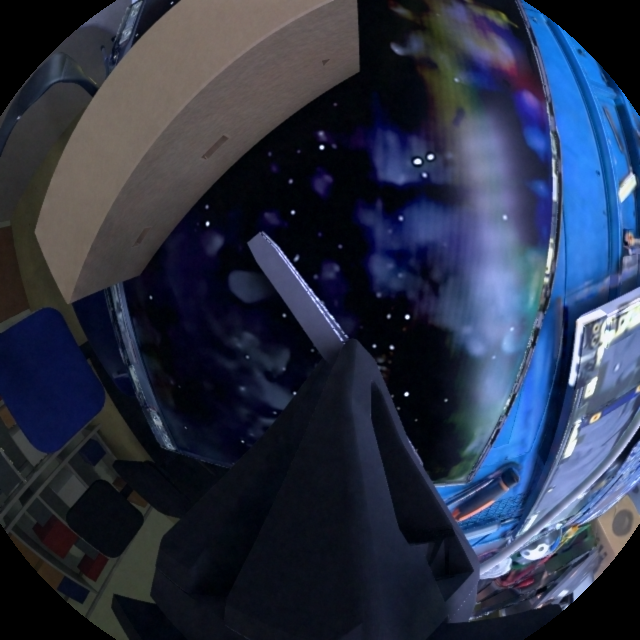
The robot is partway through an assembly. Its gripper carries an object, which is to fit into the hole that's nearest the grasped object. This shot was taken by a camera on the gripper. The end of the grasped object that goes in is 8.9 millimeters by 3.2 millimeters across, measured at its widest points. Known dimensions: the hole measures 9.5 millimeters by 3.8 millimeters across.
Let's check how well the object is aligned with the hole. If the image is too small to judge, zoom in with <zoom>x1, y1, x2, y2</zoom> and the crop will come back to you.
<zoom>150, 90, 440, 380</zoom>
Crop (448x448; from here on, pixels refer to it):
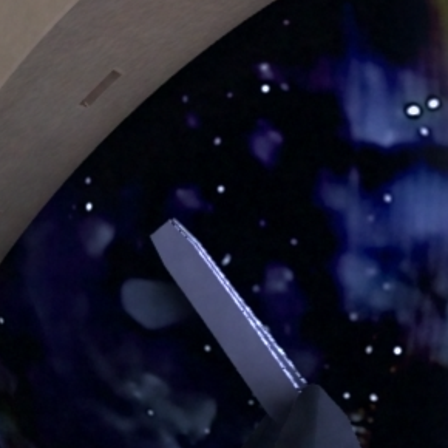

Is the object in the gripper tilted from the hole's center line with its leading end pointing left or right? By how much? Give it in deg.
1.8° right

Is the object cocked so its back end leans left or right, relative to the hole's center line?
Left

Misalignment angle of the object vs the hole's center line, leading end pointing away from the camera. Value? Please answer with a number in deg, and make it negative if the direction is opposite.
-4.1

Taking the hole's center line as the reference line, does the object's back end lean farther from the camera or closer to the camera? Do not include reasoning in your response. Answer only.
Farther

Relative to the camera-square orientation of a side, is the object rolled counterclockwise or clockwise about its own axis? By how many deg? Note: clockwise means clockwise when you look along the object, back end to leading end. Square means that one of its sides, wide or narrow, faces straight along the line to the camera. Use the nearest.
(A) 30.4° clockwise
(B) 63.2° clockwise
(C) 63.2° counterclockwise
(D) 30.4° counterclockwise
D

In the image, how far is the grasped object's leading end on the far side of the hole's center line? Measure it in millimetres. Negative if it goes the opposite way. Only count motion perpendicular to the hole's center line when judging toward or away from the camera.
4.2

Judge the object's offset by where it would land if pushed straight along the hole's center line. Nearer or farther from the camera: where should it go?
nearer
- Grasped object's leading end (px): (162, 227)
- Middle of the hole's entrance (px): (100, 88)
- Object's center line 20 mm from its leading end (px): (223, 310)
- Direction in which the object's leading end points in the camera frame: [-0.56, -0.77, -0.29]
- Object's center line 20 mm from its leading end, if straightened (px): (226, 309)
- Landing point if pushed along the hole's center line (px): (78, 118)
